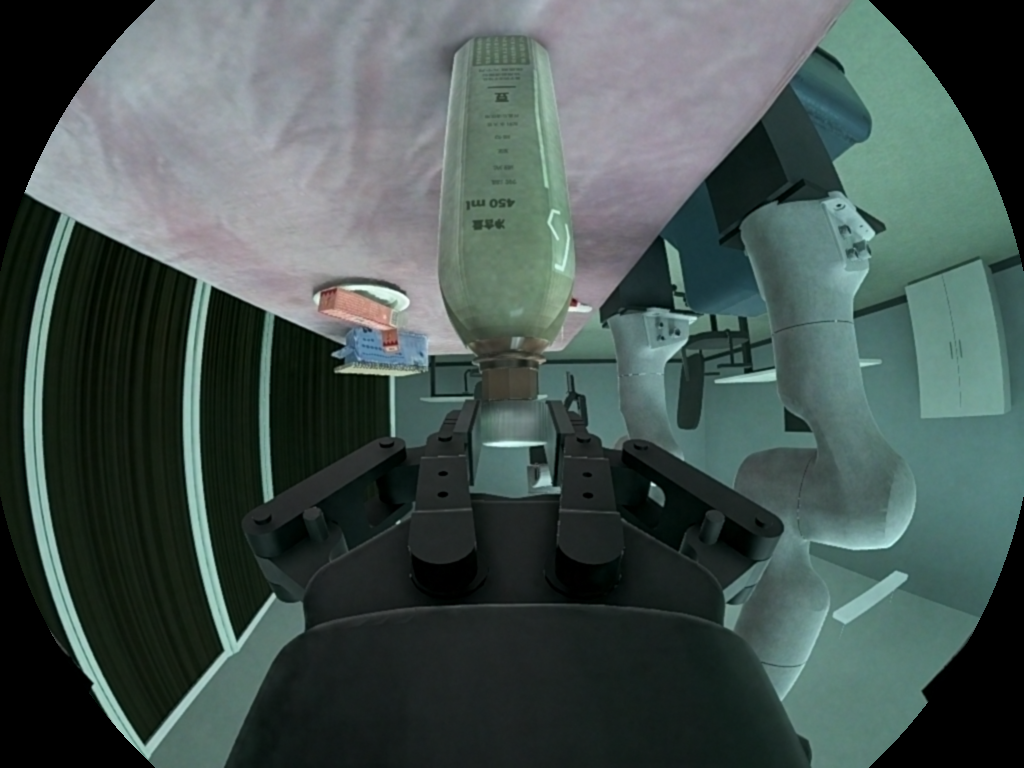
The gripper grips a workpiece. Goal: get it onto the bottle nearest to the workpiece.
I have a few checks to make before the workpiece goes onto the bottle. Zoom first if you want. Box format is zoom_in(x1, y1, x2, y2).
zoom_in(480, 340, 600, 460)
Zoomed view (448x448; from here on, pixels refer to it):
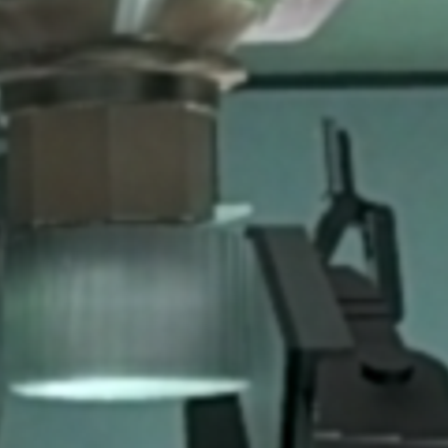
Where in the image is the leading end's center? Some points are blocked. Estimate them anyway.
[128, 247]
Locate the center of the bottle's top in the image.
[112, 224]
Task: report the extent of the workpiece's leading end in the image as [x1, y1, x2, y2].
[2, 223, 253, 267]
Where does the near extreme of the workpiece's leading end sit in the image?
[128, 222]
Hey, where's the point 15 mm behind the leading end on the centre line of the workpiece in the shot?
[130, 378]
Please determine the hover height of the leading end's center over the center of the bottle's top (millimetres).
2.6 mm
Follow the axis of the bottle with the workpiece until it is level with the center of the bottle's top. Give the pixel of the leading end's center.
[127, 224]
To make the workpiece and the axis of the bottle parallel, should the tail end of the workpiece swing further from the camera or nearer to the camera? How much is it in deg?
Further, 8.6 deg
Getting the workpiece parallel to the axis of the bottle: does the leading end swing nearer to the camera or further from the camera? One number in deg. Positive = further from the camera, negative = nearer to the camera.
-8.6
